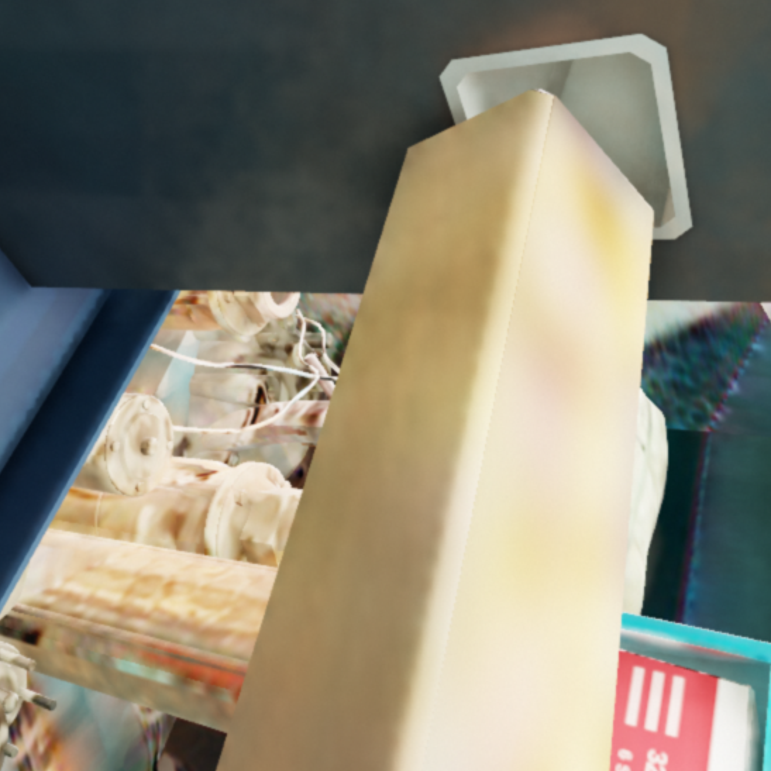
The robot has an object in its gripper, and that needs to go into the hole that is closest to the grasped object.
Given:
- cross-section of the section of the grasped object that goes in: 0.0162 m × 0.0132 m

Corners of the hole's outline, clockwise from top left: (452, 74), (648, 49), (677, 227), (503, 230)
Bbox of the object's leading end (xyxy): [400, 71, 663, 256]
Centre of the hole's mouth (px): (566, 152)
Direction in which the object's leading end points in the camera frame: [0.32, -0.79, 0.53]
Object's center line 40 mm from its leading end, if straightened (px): (362, 668)
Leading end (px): (528, 174)
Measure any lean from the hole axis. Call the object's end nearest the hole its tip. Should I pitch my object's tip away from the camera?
Yes.
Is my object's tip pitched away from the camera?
No.
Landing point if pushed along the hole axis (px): (538, 144)
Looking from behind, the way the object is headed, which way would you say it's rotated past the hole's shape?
Counterclockwise.
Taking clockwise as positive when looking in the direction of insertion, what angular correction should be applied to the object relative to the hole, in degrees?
21°
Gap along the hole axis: 3.6 mm
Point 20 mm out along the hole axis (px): (507, 345)
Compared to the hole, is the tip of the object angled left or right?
Left.
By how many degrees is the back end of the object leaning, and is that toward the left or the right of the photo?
5°, toward the right.
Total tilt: 6°
